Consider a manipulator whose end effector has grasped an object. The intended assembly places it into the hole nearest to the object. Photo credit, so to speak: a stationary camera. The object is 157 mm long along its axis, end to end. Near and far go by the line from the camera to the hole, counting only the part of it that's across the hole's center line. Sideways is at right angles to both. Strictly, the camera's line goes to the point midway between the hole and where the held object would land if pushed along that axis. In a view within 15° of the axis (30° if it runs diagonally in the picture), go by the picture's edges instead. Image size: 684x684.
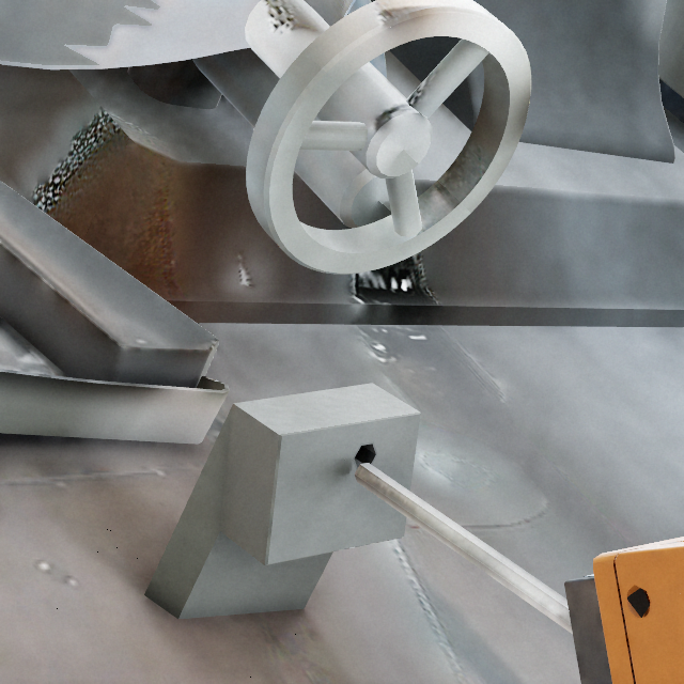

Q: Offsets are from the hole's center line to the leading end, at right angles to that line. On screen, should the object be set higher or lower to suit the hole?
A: higher
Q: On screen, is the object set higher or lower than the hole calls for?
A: lower
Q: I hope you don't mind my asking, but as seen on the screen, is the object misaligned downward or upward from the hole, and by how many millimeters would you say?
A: Downward, 3.8 mm
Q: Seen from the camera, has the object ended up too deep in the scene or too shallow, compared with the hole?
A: Too shallow
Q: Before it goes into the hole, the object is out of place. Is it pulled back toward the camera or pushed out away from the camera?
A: Pulled back
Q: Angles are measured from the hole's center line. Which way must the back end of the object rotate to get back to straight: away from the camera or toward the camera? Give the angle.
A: Toward the camera, 1.7°
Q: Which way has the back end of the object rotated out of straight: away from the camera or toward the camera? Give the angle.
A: Away from the camera, 1.7°
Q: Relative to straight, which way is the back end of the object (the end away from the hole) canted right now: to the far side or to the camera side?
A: Far side
